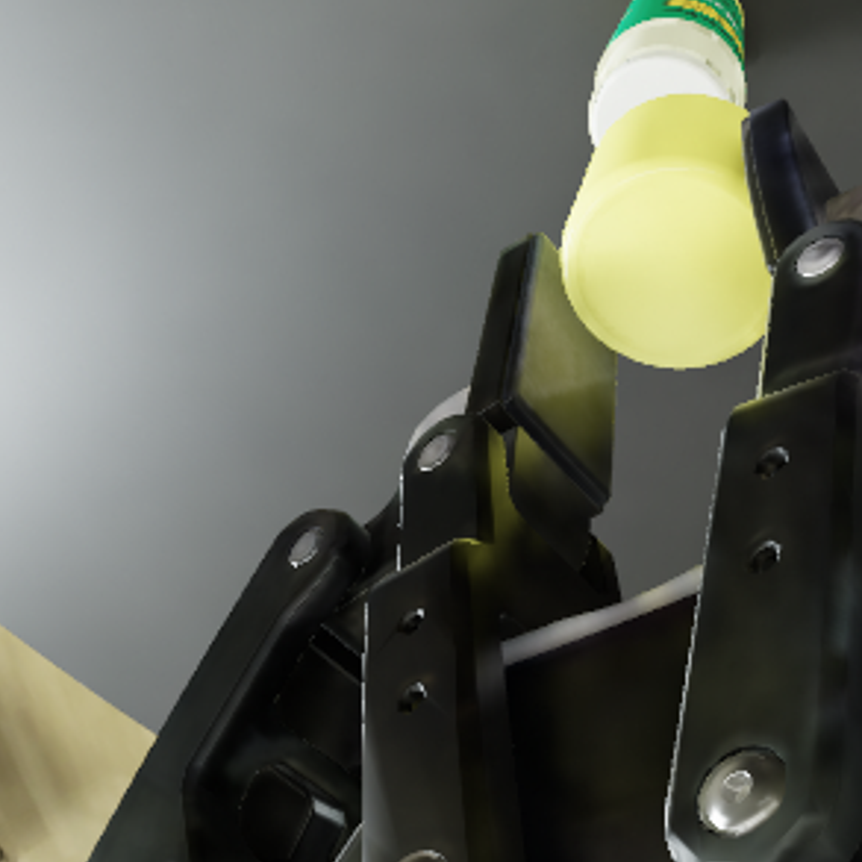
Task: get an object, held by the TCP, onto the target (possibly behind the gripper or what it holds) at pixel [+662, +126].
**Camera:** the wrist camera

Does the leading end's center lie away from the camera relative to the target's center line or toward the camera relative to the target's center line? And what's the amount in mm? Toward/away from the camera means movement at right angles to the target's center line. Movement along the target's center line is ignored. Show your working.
Leading end at x=689, y=189, target at x=662, y=126
Gap along the axis ≈ 28.3 mm
Pushed straight on, it lands at x=694, y=138
Its miss has a component of 6.9 px away from the camera
Scale that way ≈ 5.5 px/mm
Offset = 6.9 / 5.5 = 1.3 mm
=> Away, 1.3 mm
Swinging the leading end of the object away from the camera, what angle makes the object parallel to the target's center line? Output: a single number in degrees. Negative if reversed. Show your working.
Leading end at x=689, y=189
20 mm back along its center line: x=679, y=242
If it were straight, that would be at x=683, y=236
The difference has a component of 7.2 px away from the camera
At about 6.87 px/mm, that's 7.2 / 6.87 = 1.0 mm
Its rear end leans asin(1.0 / 20) = 3° that way, so its leading end points toward the camera
=> +3
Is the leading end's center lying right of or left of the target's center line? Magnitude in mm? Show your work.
Leading end at x=689, y=189, target at x=662, y=126
Gap along the axis ≈ 28.3 mm
Pushed straight on, it lands at x=694, y=138
Its miss has a component of 34.3 px right
Scale that way ≈ 5.72 px/mm
Offset = 34.3 / 5.72 = 6.0 mm
=> Right, 6.0 mm
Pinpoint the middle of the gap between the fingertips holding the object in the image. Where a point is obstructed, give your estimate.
x=674, y=226
